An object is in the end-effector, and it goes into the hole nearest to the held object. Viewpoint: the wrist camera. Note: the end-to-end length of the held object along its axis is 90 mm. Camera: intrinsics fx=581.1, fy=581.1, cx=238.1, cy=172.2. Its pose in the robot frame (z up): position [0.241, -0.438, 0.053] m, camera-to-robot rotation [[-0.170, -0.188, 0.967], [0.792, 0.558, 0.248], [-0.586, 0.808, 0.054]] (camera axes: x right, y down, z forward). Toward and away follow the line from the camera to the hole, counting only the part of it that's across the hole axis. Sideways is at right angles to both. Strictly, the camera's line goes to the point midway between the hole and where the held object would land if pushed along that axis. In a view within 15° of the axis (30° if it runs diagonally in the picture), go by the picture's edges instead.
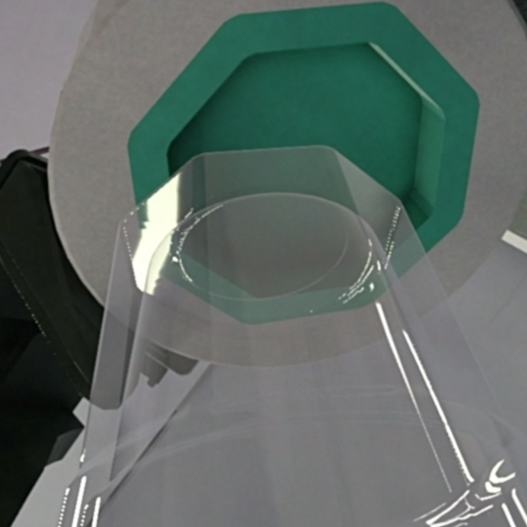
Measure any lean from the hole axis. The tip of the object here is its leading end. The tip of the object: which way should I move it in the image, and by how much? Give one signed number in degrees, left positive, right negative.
11°
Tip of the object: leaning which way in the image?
Right
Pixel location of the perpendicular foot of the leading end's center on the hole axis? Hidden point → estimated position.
[324, 207]
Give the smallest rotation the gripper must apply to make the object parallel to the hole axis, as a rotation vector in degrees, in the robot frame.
[-1, -16, 7]
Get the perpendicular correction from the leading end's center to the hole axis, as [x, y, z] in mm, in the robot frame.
[-2.6, 5.7, -16.2]
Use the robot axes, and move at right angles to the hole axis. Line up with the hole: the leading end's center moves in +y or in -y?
+y
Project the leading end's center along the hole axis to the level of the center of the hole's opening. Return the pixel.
[251, 220]
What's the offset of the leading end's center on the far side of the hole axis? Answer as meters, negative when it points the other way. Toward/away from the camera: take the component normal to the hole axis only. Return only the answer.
0.0026
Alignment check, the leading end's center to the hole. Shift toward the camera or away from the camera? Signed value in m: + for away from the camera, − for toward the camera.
-0.0026
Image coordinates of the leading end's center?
[260, 247]
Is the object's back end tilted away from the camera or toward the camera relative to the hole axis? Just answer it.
away
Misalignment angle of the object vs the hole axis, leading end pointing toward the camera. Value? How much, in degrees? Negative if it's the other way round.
13
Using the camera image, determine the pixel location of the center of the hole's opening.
[310, 183]
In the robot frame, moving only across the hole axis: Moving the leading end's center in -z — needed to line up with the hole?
yes
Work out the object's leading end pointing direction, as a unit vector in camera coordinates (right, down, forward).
[-0.09, -0.69, 0.72]
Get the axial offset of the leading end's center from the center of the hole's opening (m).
0.0118 m
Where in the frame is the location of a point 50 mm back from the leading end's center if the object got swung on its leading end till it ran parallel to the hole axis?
[326, 427]
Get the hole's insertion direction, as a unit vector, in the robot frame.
[0.96, -0.17, -0.22]
